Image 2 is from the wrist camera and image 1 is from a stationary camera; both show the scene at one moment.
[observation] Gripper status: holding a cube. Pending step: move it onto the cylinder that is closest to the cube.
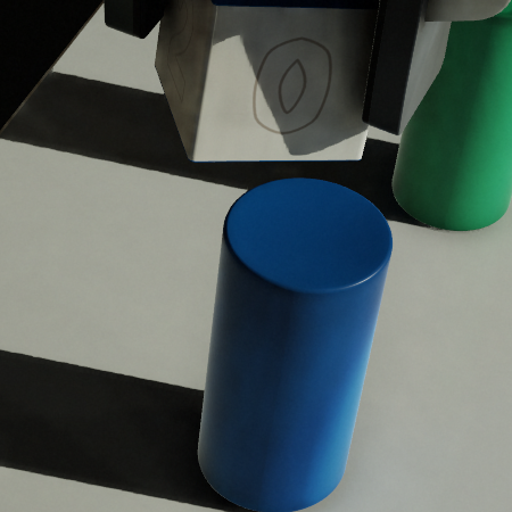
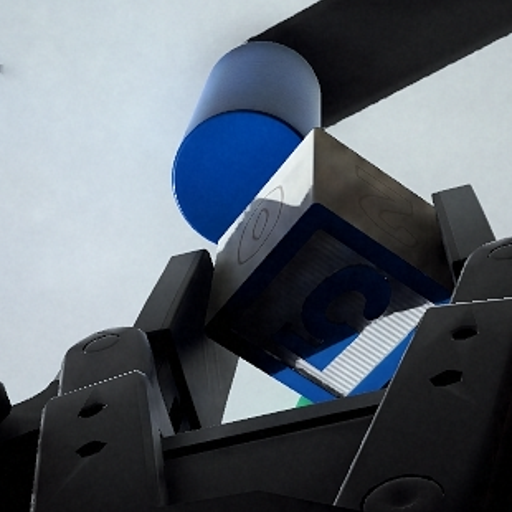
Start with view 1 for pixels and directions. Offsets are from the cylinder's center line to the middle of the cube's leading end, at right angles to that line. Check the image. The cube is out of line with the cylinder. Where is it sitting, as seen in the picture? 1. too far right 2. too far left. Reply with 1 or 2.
2
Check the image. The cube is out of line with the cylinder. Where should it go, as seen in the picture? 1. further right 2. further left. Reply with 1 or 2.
1
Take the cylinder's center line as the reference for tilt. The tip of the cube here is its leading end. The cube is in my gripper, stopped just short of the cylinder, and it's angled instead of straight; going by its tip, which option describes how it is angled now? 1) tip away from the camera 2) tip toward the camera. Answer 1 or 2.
2
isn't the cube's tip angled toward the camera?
yes
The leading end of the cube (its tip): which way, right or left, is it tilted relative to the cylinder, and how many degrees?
Left, 3°
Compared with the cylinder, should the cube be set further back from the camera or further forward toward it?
Further forward
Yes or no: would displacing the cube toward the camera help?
Yes
